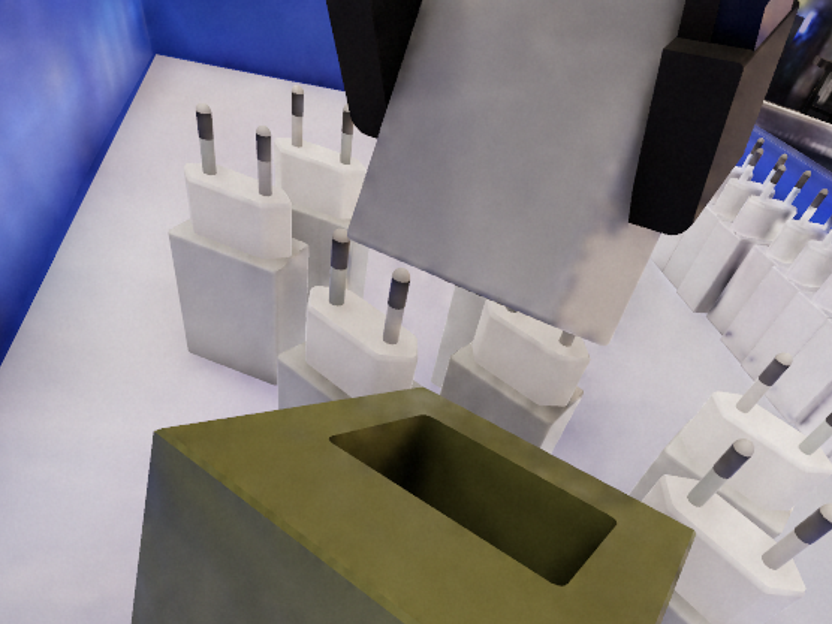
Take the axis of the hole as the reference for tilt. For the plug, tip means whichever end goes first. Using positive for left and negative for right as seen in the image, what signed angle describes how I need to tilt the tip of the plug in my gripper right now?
-3°
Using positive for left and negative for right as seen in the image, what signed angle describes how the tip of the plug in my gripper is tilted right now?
3°
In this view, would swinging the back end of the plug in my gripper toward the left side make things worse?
No
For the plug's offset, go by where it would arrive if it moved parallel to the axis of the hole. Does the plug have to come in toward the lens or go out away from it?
in
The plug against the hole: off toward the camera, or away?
away
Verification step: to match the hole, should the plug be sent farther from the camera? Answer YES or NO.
NO
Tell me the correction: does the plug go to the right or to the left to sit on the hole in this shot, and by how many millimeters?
To the right, 9.7 millimeters
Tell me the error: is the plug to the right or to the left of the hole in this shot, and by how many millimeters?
To the left, 9.7 millimeters
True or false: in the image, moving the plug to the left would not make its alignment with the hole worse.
False
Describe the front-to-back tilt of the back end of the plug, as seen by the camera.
Leaning away from the camera
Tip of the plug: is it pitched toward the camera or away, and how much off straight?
Toward, 6°
